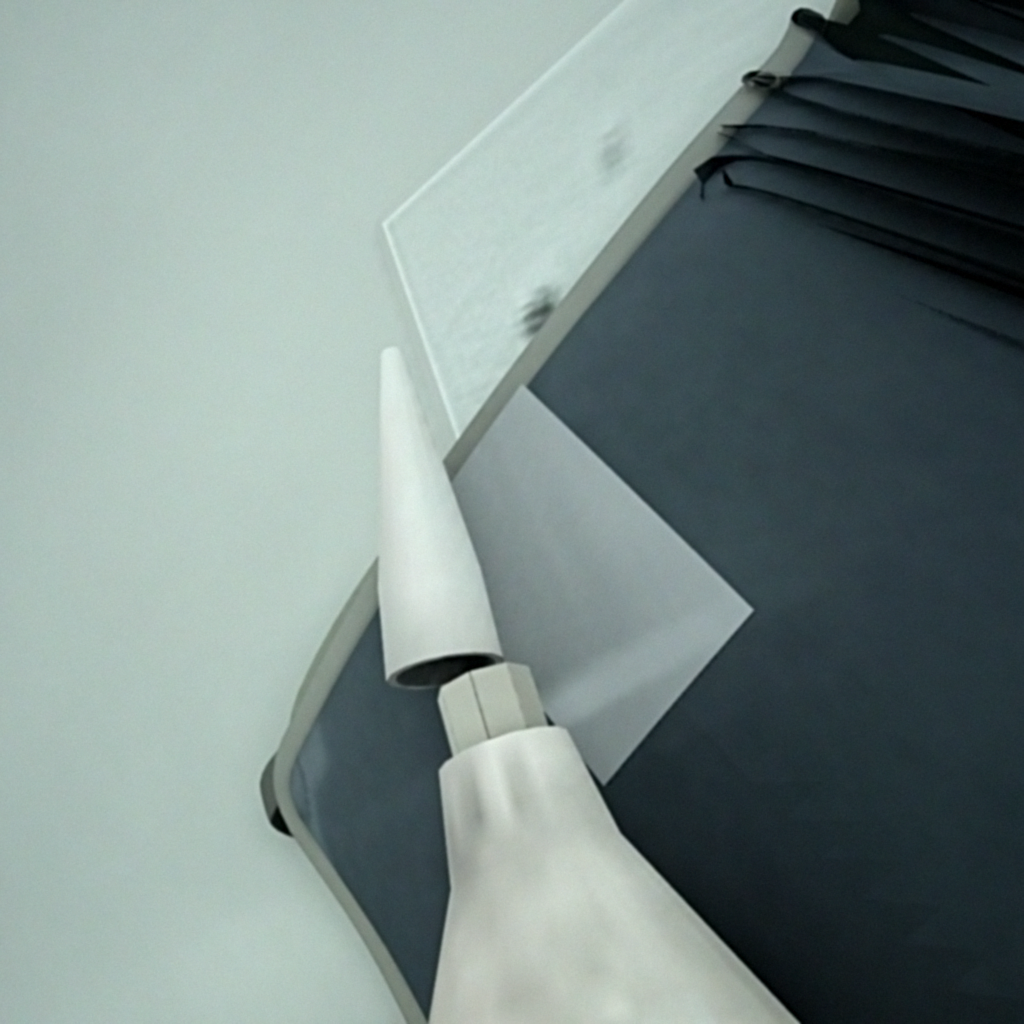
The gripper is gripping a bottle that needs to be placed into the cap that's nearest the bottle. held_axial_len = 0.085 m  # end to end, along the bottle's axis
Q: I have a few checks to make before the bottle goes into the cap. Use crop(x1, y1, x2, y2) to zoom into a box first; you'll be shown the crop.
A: crop(230, 350, 860, 980)
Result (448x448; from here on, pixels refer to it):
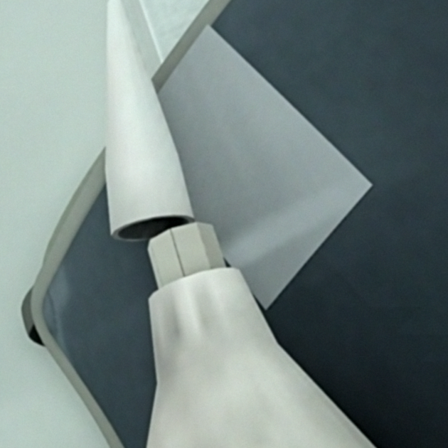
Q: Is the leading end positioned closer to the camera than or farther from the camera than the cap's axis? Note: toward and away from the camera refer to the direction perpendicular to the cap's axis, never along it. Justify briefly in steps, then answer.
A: Leading end at (180, 237), cap at (153, 228)
Gap along the axis ≈ 4.5 mm
Pushed straight in, it lands at (175, 212)
Its miss has a component of 12.1 px closer to the camera
Scale that way ≈ 1.45 px/mm
Offset = 12.1 / 1.45 = 8.3 mm
=> closer
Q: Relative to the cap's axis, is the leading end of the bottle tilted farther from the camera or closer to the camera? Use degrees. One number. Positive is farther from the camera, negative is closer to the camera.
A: +5
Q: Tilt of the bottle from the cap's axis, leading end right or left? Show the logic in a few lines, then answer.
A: Leading end at (180, 237)
30 mm back along its center line: (235, 422)
If it were straight, that would be at (215, 428)
The difference has a component of 20.3 px right
At about 6.62 px/mm, that's 20.3 / 6.62 = 3.1 mm
Its back end leans asin(3.1 / 30) = 6° that way, so its leading end points left
=> left
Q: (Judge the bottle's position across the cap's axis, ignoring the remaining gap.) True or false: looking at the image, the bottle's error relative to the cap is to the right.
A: True
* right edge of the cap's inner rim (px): (189, 221)
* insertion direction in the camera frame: [-0.19, -0.90, 0.40]
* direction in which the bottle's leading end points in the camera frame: [-0.29, -0.84, 0.47]
